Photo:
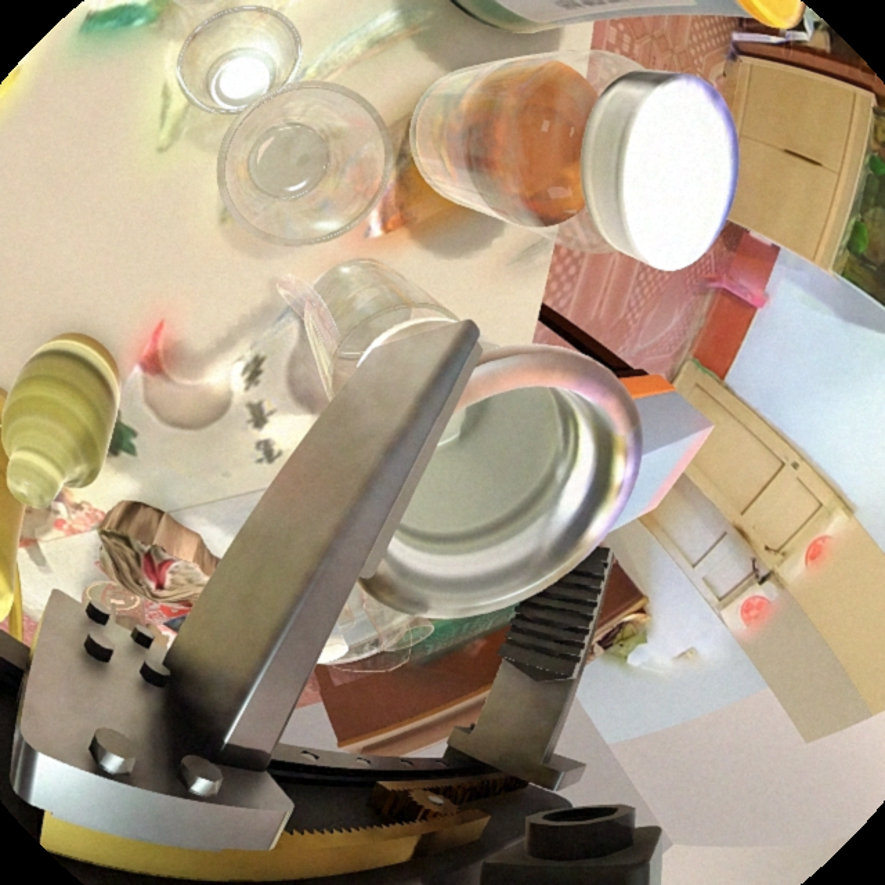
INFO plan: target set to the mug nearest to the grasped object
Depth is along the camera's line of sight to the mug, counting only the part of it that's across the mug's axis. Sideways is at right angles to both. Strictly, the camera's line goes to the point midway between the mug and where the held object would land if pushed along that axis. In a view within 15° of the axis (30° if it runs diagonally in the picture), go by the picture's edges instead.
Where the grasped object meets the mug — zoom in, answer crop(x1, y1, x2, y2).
crop(80, 30, 620, 570)
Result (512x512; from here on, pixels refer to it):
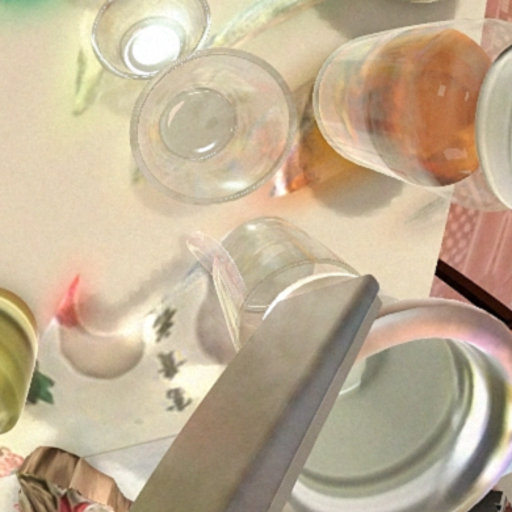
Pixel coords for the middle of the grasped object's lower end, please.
[327, 339]
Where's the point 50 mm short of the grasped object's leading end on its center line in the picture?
[376, 410]
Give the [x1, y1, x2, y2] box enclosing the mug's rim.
[239, 263, 368, 382]
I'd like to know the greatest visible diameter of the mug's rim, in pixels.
139 px
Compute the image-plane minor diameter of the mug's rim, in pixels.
107 px
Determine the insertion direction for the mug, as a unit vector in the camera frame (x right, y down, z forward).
[-0.43, -0.64, 0.64]
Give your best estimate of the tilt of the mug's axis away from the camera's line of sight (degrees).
39 degrees
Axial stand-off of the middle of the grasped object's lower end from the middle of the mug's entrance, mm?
36.1 mm
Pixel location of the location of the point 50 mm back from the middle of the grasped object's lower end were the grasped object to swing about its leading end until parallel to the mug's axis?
[393, 431]
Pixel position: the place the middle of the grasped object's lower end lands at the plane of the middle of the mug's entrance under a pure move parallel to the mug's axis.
[296, 297]
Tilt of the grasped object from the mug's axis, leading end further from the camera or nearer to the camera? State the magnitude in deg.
Further, 14 degrees
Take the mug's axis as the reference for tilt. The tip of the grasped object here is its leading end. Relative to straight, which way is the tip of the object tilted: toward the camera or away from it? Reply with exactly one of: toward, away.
away
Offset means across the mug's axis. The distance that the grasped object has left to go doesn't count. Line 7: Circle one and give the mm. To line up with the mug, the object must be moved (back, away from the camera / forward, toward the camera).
Back, away from the camera, 18.9 mm
